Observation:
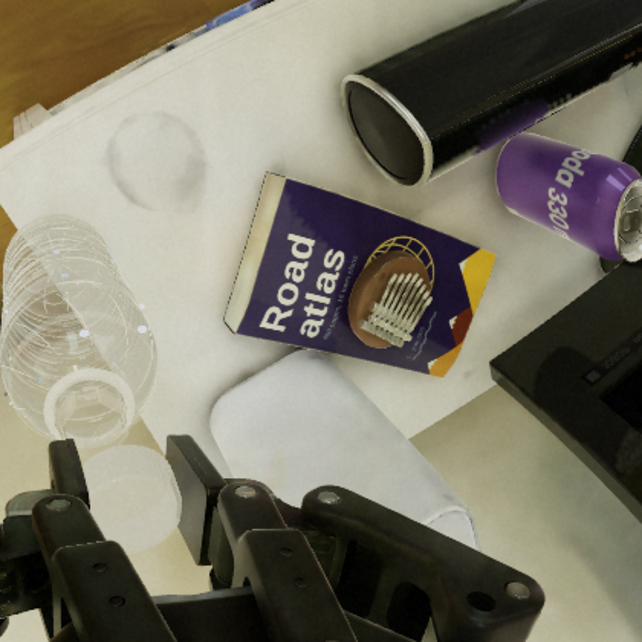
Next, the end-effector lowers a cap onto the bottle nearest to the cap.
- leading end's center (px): (123, 486)
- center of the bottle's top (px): (94, 430)
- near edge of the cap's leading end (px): (114, 445)
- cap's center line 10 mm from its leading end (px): (129, 509)
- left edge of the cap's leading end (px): (73, 497)
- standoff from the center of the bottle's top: 32.5 mm
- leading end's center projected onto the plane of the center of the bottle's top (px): (107, 423)
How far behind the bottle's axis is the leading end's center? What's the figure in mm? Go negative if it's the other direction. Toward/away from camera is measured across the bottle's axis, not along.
-1.5
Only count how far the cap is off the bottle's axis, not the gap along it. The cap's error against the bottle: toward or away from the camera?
Toward
